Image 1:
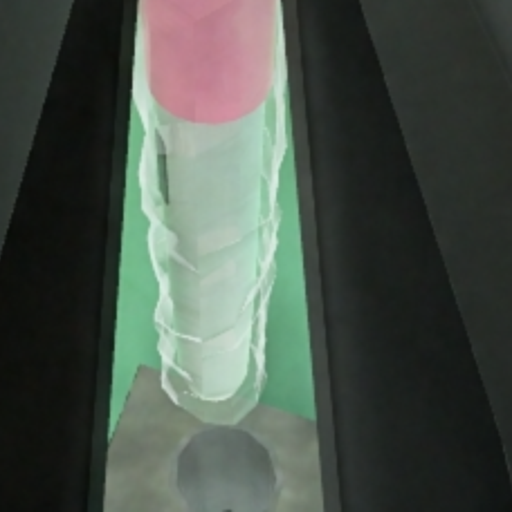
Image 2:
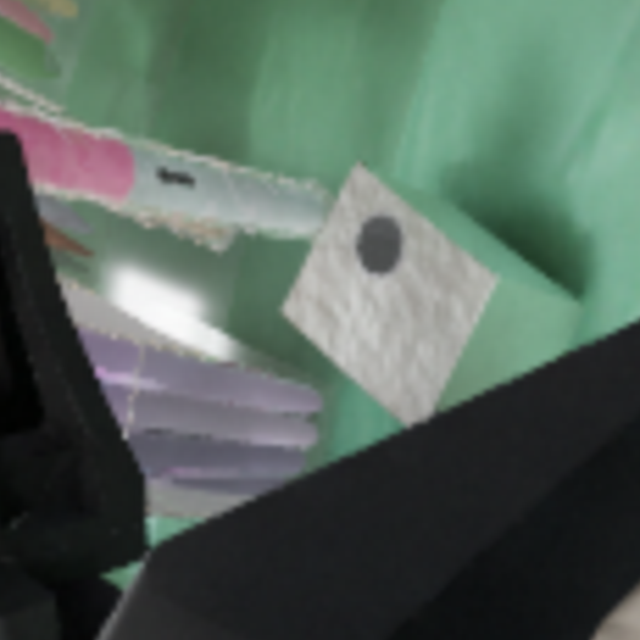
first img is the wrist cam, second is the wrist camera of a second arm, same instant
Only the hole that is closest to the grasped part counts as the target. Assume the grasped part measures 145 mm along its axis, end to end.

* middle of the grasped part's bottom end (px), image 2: (315, 213)

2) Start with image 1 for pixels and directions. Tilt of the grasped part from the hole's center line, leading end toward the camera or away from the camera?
away

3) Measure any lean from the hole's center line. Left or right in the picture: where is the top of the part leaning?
Right
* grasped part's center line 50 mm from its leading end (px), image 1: (211, 218)
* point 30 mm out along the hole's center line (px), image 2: (319, 221)

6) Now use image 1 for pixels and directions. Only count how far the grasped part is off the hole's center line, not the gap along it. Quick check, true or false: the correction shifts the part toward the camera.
True
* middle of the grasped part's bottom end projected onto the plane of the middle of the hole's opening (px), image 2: (379, 238)
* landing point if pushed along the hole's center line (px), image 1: (221, 464)
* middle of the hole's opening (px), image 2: (379, 244)
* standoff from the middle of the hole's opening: 31.9 mm
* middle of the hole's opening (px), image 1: (225, 474)
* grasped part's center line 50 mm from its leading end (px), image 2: (199, 189)
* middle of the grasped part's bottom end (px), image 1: (213, 375)

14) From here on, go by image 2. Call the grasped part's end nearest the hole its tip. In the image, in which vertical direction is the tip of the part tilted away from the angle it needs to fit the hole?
Up

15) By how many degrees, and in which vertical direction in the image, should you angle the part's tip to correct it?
6.6° down
